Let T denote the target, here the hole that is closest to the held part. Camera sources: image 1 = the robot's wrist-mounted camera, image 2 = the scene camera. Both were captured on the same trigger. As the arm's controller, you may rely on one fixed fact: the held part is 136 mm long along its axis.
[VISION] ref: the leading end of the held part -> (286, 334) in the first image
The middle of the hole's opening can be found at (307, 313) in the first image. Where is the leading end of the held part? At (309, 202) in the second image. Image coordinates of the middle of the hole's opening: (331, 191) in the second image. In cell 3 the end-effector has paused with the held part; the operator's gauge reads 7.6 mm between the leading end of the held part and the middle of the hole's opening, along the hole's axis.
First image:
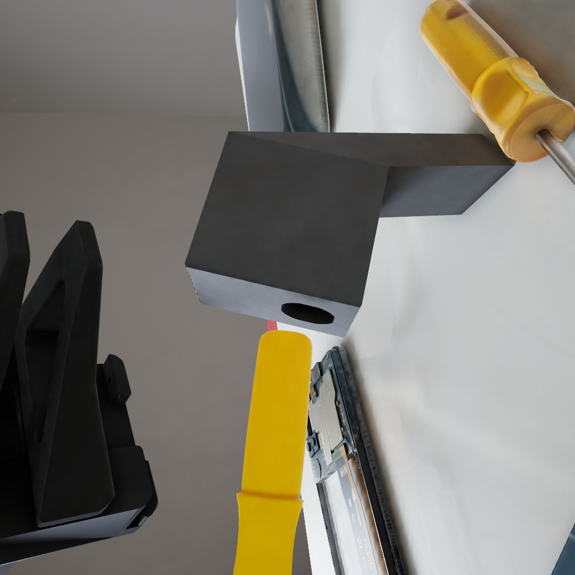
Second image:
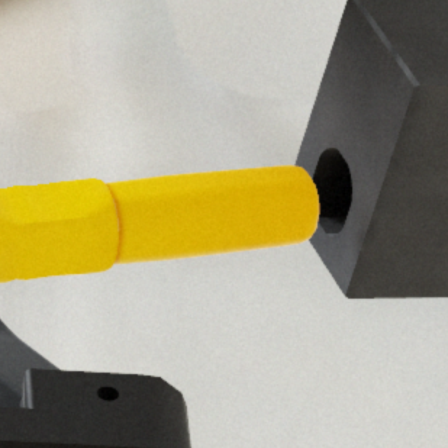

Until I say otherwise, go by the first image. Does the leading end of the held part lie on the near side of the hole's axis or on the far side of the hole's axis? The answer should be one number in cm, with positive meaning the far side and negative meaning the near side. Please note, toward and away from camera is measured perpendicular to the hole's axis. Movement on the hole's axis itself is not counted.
-0.7

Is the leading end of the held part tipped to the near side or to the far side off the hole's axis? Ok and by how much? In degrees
1 deg to the near side

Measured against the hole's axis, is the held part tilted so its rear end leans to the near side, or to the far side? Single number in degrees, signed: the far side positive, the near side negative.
1
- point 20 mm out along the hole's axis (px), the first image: (286, 402)
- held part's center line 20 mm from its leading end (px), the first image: (276, 435)
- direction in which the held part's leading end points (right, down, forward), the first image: [0.10, -0.94, 0.32]
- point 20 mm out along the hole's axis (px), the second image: (206, 191)
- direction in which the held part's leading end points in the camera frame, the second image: [0.92, -0.10, 0.37]
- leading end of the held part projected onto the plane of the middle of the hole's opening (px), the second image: (357, 202)
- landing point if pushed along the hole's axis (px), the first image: (295, 300)
